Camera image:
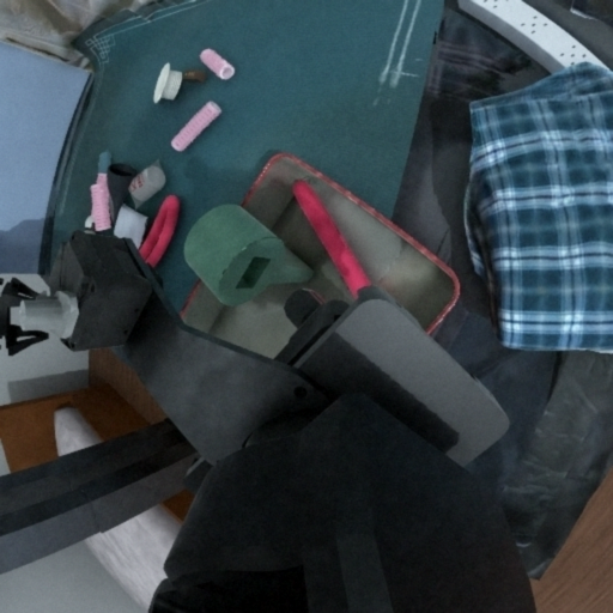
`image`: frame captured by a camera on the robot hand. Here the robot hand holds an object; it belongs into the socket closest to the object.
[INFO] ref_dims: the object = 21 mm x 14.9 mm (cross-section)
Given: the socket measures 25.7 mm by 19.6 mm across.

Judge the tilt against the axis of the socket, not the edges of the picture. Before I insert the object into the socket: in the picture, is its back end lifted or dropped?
Dropped
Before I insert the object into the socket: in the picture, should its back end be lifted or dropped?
Lifted
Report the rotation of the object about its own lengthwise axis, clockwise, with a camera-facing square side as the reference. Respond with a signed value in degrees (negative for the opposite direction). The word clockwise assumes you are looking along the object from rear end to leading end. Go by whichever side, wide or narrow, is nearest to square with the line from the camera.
-19
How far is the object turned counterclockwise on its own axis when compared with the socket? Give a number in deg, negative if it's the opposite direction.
-4
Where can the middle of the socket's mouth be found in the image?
(253, 273)
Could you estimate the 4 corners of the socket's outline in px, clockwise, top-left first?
(254, 256), (271, 258), (253, 288), (234, 288)
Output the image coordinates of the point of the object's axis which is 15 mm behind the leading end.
(310, 313)
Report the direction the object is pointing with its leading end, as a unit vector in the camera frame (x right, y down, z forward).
[-0.64, -0.70, 0.31]
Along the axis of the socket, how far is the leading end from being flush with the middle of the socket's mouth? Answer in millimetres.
33.6 mm
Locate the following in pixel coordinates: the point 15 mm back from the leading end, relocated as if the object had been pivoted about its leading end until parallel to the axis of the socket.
(311, 312)
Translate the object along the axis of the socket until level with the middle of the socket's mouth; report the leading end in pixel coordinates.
(261, 264)
